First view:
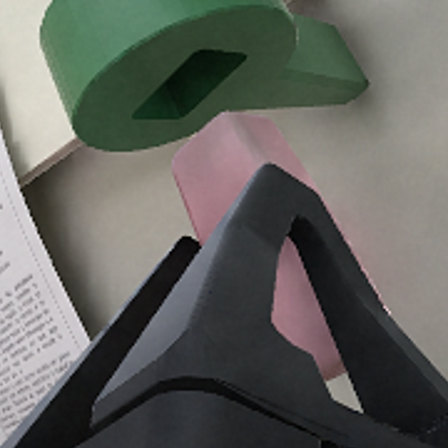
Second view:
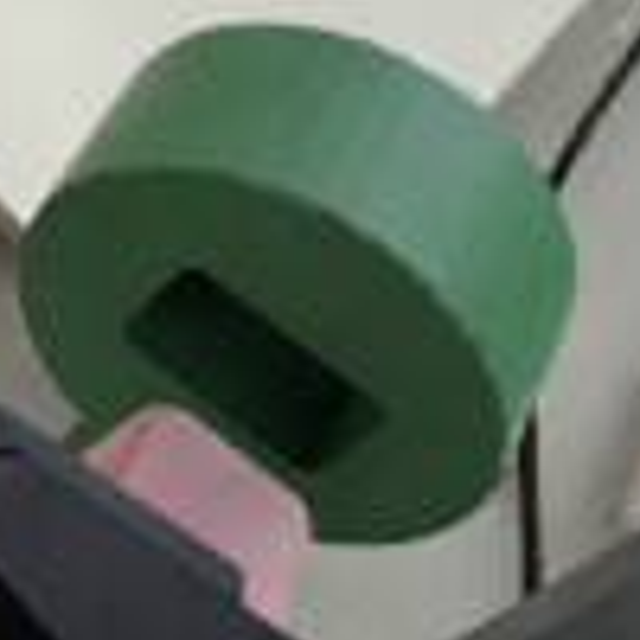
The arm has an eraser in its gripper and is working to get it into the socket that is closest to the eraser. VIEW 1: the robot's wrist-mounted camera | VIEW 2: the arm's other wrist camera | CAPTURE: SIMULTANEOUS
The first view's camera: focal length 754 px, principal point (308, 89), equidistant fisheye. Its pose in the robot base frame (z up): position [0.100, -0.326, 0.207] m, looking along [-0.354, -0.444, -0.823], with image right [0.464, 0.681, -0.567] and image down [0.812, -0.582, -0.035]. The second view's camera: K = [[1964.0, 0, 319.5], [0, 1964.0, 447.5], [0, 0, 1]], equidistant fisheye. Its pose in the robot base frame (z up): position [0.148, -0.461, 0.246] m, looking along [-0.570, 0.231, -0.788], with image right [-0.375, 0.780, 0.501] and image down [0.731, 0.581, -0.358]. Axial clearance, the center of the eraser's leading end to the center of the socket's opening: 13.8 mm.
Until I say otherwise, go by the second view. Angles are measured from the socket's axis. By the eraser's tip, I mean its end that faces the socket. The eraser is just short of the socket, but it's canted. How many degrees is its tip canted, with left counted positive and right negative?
+4°
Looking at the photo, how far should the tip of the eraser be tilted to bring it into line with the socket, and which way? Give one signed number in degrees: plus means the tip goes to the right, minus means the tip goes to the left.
4°
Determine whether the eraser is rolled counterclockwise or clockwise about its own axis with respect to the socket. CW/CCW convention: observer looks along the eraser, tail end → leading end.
clockwise
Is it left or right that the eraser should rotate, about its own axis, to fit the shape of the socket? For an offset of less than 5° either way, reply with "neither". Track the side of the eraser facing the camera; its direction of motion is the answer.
neither
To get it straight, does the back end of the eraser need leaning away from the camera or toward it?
Away from the camera
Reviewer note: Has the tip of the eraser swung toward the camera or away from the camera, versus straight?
The tip has swung 3° away from the camera.
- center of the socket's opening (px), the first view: (189, 86)
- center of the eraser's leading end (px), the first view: (216, 134)
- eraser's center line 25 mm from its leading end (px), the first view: (264, 227)
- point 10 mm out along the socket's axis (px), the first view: (206, 121)
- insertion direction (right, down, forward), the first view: [-0.46, -0.81, 0.35]
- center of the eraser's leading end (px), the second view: (202, 472)
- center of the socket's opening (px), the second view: (252, 374)
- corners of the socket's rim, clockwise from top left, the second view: (114, 334), (190, 261), (396, 417), (308, 478)
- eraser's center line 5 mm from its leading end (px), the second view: (185, 508)
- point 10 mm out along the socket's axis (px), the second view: (214, 441)
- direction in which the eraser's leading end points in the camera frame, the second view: [0.30, -0.74, 0.60]
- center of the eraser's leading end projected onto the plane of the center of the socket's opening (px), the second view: (254, 378)
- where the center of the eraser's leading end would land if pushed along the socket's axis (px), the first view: (191, 85)
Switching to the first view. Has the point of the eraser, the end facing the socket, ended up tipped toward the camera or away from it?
Away from it
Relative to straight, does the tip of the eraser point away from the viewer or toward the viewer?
away
